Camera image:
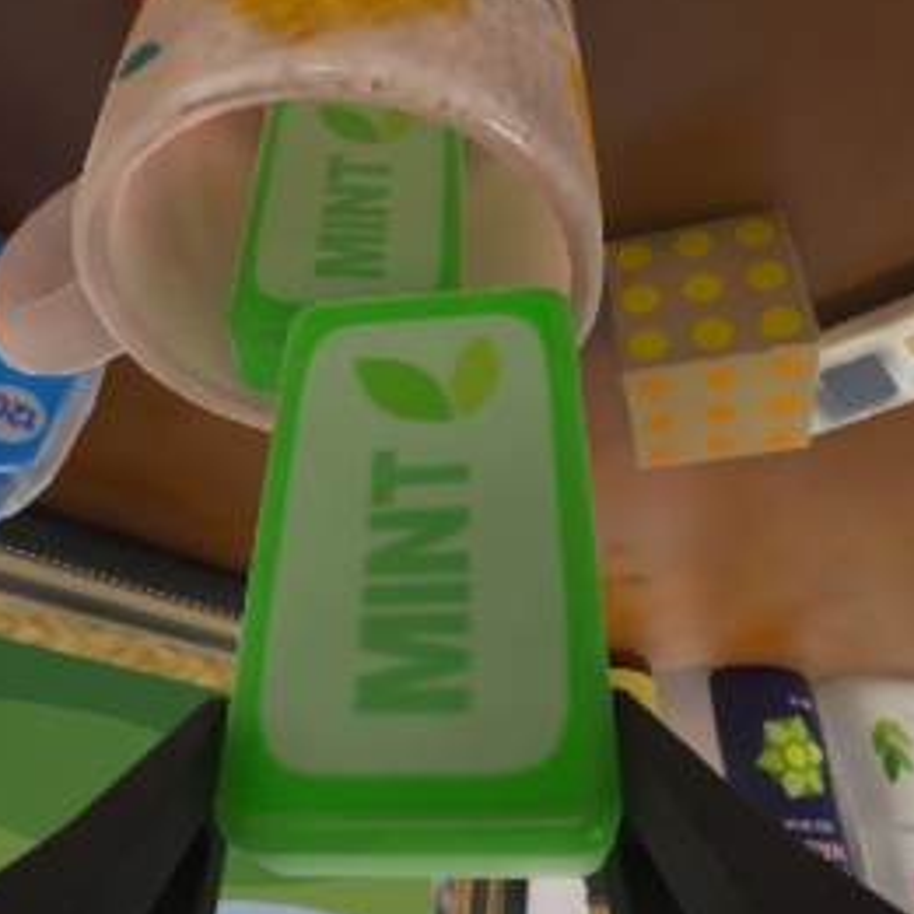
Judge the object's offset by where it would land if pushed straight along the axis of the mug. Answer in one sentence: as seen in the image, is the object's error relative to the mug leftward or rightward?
Its error is rightward.
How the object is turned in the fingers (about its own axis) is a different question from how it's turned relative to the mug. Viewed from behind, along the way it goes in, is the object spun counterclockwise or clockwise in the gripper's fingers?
counterclockwise
